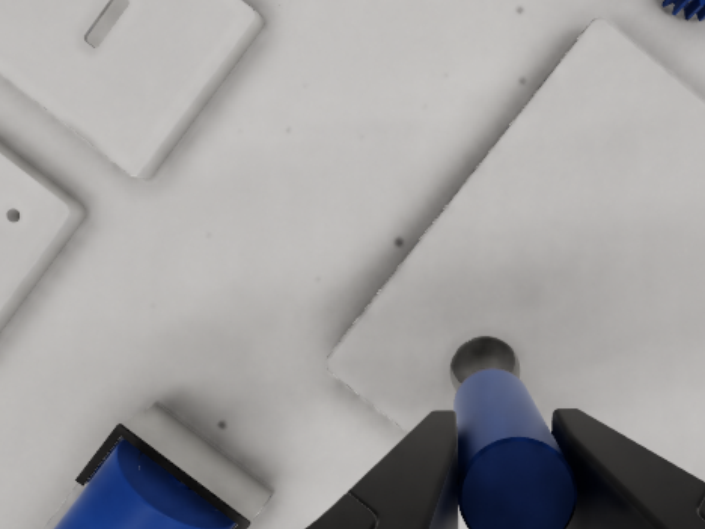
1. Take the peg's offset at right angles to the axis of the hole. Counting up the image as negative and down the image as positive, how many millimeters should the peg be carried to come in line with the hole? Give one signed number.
-3 mm
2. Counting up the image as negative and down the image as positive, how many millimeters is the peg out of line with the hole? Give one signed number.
+3 mm
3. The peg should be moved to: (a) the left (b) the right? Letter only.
a
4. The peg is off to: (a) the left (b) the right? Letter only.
b
